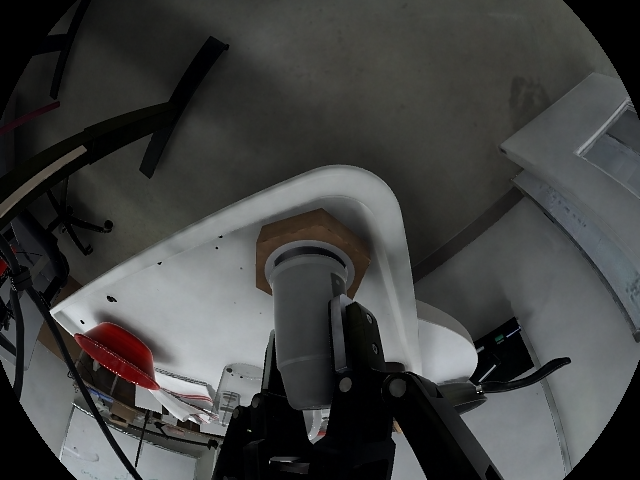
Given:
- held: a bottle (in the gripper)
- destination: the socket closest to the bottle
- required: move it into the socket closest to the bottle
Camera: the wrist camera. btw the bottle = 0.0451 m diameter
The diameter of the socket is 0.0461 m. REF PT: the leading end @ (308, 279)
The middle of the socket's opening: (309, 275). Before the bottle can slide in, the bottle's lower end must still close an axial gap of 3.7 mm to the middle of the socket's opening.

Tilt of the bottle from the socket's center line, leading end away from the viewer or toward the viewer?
toward
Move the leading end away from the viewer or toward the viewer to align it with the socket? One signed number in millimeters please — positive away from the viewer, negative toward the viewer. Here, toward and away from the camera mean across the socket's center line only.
0.9
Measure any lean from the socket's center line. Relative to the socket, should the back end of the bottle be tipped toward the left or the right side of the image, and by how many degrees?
Toward the left side, 7 degrees
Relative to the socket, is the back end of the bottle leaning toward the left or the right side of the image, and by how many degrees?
Toward the right side, 7 degrees
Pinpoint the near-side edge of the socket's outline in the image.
(311, 246)
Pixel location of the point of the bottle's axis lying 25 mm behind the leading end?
(311, 316)
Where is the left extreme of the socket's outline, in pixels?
(271, 273)
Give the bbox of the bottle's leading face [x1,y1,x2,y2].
[269, 253, 345, 299]
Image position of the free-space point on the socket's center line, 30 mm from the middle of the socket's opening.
(307, 317)
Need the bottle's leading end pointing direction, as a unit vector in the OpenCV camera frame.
[-0.11, -0.69, 0.72]
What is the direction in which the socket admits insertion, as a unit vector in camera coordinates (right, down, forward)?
[0.01, -0.61, 0.80]
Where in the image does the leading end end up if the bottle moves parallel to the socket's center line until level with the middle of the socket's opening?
(308, 274)
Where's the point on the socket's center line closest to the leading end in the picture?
(309, 280)
